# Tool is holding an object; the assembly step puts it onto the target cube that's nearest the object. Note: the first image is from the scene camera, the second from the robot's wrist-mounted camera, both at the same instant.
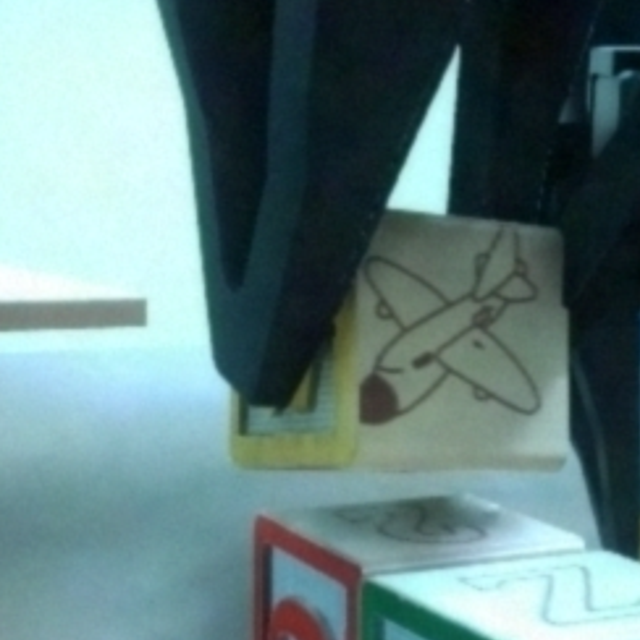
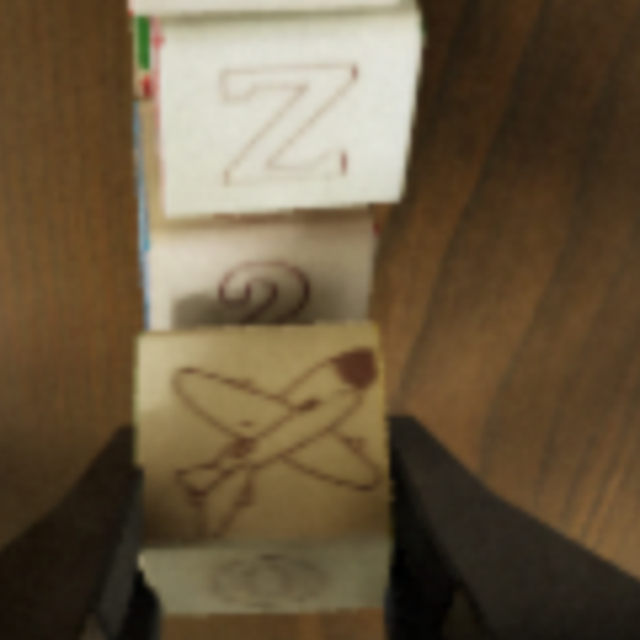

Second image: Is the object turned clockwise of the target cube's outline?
No.
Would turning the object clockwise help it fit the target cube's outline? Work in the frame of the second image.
Yes.
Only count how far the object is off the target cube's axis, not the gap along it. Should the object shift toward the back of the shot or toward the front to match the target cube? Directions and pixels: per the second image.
Toward the front
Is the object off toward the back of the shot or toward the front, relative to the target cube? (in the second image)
Toward the back
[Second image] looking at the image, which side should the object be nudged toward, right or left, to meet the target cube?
right
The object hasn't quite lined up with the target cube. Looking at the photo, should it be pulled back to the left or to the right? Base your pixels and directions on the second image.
It should be pulled back to the right.
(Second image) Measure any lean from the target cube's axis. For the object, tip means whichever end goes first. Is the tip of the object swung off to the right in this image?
Yes.
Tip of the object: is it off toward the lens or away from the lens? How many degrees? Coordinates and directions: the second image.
Toward the lens, 9.7°
